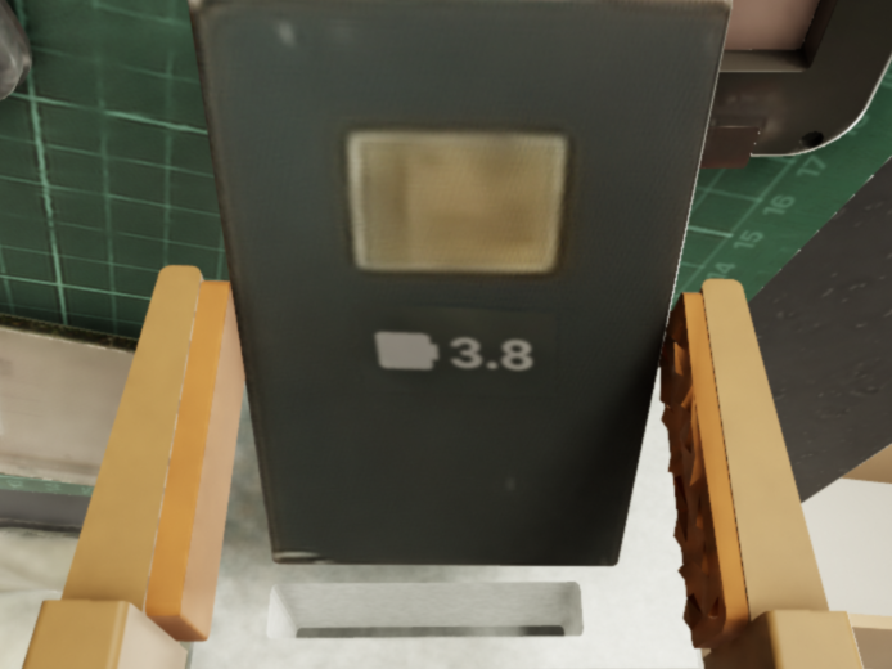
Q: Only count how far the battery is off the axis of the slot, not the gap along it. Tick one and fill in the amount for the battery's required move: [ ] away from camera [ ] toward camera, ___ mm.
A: Away from camera, 1.1 mm
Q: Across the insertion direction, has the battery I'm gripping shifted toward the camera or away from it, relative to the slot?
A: It has shifted toward the camera.
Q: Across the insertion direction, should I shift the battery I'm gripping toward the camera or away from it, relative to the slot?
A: I should shift it away from the camera.
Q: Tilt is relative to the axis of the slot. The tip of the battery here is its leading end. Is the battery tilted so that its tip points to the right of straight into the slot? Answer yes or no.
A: no
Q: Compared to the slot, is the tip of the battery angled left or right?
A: Left.
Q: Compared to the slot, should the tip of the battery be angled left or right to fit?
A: Right.
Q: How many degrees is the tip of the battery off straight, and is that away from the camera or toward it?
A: 20°, toward the camera
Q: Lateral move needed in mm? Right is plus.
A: -3.7 mm
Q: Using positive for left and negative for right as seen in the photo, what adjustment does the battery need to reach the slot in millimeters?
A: +3.7 mm
